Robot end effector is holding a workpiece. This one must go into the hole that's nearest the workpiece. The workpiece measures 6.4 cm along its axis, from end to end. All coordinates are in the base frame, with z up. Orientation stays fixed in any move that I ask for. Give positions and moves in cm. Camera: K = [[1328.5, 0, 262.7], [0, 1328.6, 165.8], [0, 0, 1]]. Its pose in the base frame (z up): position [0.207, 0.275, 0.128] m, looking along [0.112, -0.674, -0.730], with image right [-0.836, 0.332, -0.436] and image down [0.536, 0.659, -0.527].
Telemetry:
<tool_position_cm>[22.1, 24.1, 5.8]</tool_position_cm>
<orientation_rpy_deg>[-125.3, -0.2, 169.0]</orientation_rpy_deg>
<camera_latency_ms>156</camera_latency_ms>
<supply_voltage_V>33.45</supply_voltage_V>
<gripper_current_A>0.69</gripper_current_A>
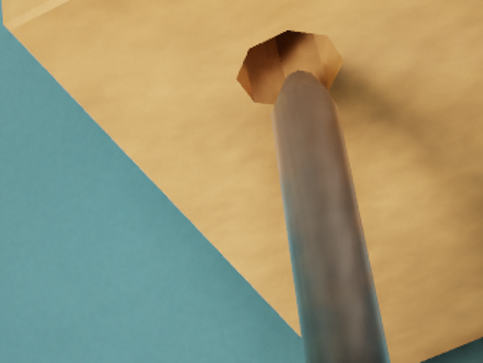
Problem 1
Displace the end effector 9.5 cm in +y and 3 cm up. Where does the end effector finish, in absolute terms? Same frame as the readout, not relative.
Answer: [22.1, 33.6, 8.8]
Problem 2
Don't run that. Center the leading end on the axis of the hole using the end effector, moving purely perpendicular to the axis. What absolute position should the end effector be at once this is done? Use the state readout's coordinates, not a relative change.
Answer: [22.1, 24.1, 5.8]
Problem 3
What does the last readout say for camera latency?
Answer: 156 ms
